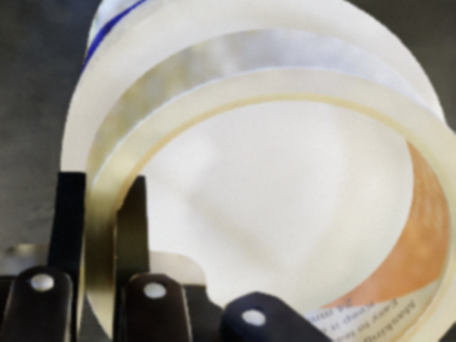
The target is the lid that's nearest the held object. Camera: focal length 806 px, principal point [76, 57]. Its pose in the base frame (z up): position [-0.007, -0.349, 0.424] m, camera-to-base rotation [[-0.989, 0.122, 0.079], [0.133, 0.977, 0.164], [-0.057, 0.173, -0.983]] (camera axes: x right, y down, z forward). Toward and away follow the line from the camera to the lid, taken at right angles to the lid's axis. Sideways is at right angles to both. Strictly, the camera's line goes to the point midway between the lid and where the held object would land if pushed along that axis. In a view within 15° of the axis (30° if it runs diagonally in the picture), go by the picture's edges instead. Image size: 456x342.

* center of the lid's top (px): [254, 186]
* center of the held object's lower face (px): [260, 198]
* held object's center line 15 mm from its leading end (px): [271, 230]
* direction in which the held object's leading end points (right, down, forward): [0.04, -0.36, 0.93]
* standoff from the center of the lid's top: 9.8 mm
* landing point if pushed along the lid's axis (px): [254, 185]
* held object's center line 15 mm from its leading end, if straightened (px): [270, 219]
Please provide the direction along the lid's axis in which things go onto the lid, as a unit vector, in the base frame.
[0.00, 0.00, -1.00]
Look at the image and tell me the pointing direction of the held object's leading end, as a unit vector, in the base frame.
[-0.01, -0.19, -0.98]
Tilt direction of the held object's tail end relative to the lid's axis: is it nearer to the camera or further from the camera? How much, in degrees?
11° further
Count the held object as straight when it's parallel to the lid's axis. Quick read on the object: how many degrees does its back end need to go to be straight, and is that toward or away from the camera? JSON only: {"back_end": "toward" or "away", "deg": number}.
{"back_end": "toward", "deg": 11}
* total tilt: 11°
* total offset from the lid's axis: 0.2 mm
